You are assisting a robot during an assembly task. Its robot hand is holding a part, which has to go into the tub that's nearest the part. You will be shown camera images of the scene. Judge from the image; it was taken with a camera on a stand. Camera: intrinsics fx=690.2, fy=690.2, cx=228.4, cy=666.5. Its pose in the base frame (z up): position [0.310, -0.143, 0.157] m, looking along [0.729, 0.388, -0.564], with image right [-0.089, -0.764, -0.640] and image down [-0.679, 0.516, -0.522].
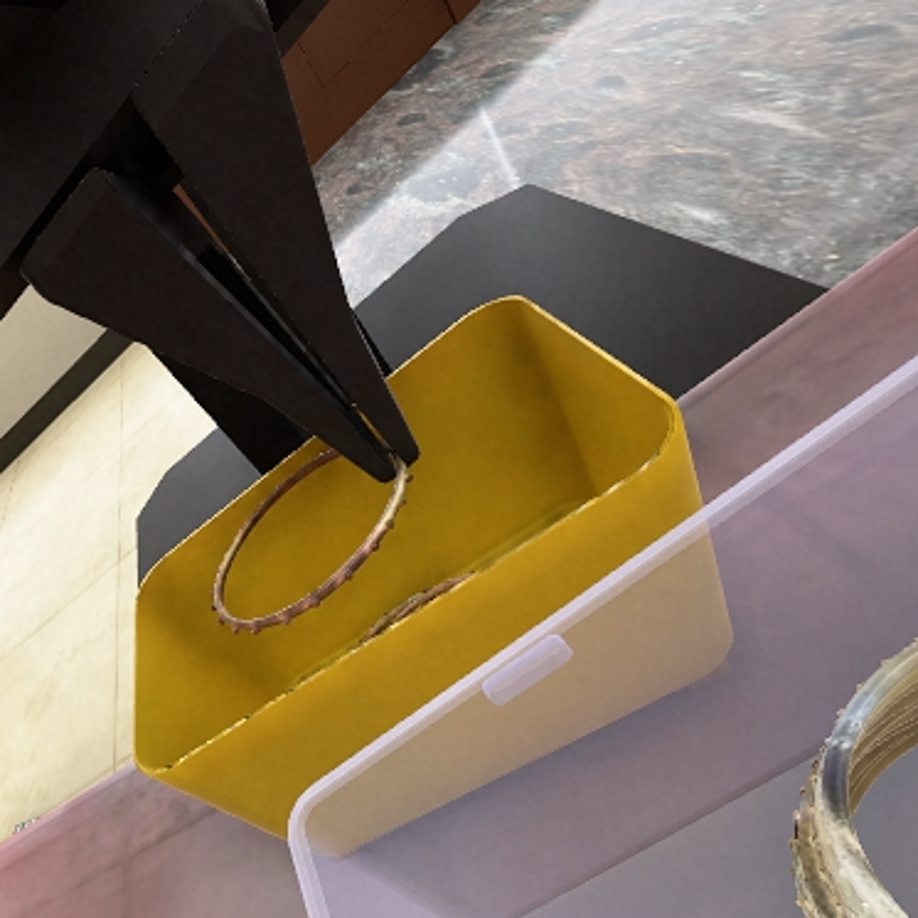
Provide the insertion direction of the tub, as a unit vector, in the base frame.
[0.00, 0.00, -1.00]
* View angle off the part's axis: 63°
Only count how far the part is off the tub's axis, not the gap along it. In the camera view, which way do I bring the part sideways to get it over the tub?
To the right
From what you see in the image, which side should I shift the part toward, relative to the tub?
The right
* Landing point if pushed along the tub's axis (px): (312, 542)
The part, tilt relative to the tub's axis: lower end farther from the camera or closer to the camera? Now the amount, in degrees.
Closer, 5°
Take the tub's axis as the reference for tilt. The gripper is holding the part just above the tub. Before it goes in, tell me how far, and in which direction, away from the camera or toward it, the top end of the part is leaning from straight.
5 degrees, away from the camera
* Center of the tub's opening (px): (327, 531)
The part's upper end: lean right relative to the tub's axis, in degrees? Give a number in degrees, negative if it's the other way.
-1
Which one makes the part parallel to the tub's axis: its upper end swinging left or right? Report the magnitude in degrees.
Right, 1°
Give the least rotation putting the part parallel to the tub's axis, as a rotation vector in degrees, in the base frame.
[2, -4, 0]
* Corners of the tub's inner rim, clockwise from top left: (138, 579), (505, 289), (701, 433), (136, 789)
